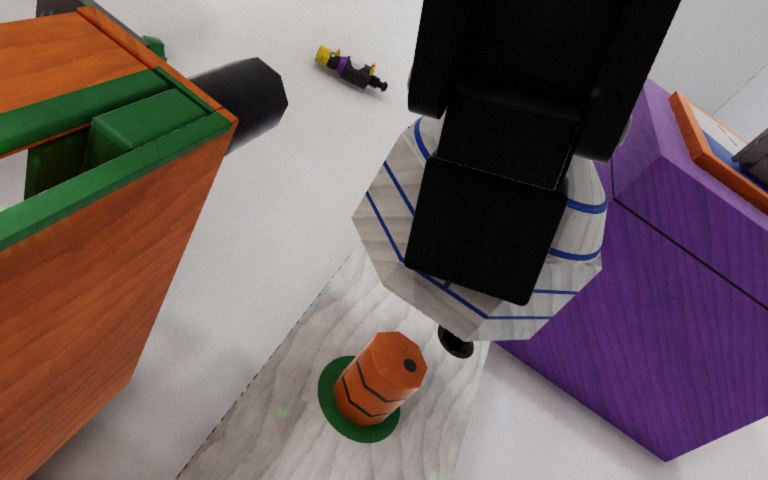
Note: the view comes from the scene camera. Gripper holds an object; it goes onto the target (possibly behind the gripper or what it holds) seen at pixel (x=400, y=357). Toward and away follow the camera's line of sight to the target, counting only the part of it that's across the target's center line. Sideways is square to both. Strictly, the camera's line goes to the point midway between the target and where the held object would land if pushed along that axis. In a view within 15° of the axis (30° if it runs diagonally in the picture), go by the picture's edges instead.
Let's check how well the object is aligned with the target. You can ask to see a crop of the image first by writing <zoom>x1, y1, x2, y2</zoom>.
<zoom>230, 120, 560, 450</zoom>
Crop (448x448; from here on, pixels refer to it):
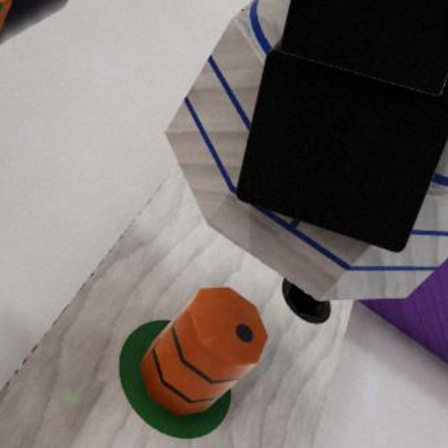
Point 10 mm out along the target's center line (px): (260, 292)

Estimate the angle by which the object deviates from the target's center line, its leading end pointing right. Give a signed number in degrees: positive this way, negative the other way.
3
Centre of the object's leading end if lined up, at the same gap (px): (343, 208)

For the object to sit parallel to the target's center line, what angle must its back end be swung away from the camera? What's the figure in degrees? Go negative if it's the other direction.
-4

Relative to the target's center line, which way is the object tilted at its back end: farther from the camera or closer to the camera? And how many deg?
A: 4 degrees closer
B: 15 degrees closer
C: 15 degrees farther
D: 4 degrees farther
D
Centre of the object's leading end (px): (296, 188)
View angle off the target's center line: 44 degrees

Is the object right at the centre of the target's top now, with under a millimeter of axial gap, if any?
No
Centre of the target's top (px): (230, 322)
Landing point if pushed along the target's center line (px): (190, 308)
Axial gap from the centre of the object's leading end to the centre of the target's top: 33.0 mm
